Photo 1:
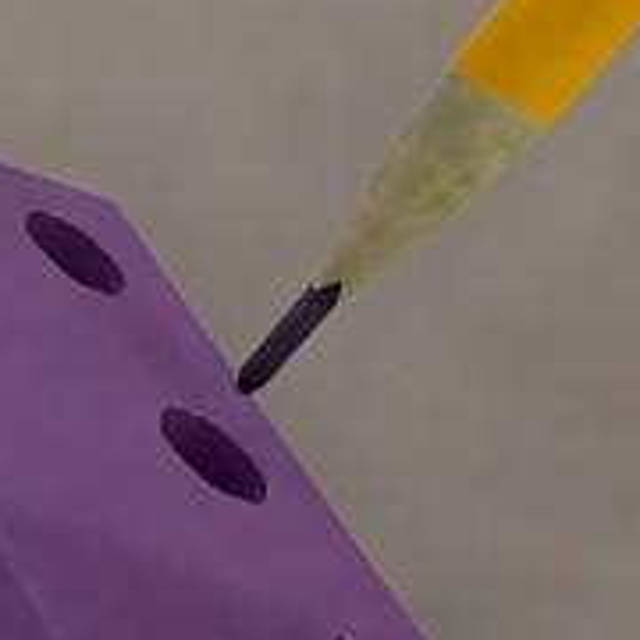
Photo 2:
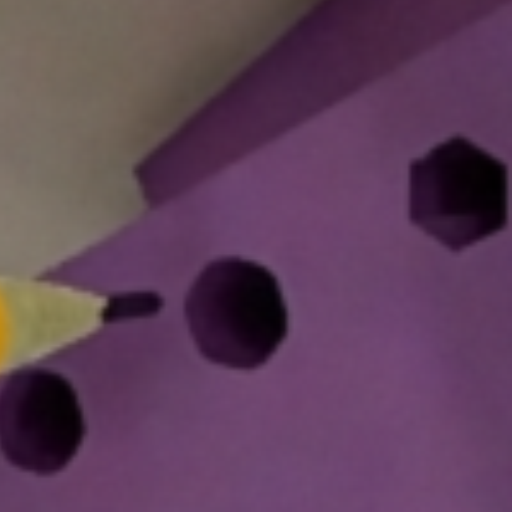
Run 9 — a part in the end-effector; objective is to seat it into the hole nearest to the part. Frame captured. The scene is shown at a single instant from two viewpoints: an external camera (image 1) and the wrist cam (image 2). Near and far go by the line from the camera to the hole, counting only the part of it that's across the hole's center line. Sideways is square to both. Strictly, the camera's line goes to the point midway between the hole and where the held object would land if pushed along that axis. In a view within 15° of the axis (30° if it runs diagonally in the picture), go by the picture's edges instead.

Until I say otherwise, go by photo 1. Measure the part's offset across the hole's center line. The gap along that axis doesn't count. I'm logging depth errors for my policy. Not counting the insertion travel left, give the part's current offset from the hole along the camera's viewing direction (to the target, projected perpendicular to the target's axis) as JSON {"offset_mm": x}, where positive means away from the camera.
{"offset_mm": 5}

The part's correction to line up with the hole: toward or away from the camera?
Toward

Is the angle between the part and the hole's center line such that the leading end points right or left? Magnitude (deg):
0°
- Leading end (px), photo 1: [240, 391]
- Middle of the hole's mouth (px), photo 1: [213, 455]
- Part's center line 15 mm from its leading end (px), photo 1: [385, 223]
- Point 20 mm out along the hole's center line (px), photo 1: [411, 226]
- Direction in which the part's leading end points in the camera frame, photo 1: [-0.56, 0.71, 0.43]
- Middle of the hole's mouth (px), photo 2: [235, 313]
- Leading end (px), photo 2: [158, 301]
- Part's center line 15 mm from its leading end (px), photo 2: [54, 316]
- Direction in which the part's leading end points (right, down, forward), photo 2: [0.67, -0.02, 0.74]
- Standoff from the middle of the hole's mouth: 3 mm
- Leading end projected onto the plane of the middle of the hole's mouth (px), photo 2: [176, 299]
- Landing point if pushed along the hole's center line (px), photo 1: [215, 420]
